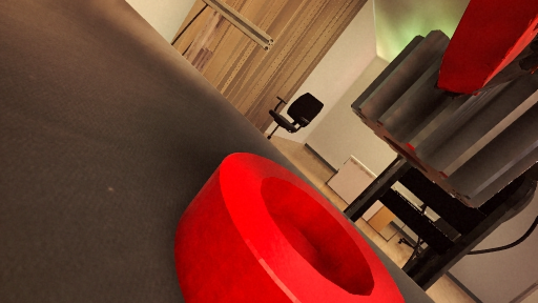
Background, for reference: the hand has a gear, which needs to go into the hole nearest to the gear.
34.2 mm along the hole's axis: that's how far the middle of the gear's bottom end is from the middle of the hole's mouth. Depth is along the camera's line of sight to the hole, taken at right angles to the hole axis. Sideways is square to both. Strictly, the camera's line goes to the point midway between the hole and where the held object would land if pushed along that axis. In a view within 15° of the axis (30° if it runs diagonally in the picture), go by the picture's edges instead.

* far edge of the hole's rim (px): (330,213)
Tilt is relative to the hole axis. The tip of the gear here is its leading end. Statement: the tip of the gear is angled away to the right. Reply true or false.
false
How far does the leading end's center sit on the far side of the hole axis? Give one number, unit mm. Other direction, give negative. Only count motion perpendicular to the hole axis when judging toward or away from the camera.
4.1
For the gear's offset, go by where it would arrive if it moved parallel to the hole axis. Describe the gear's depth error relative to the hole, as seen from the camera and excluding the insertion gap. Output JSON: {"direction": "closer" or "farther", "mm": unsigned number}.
{"direction": "farther", "mm": 4.1}
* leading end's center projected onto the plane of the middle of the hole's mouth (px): (326,230)
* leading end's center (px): (404,153)
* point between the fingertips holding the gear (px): (436,120)
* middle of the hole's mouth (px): (316,226)
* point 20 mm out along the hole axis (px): (360,181)
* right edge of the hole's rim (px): (374,286)
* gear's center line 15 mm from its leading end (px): (446,114)
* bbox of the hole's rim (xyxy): [260, 177, 374, 295]
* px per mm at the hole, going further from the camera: 1.0
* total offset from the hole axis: 5.3 mm
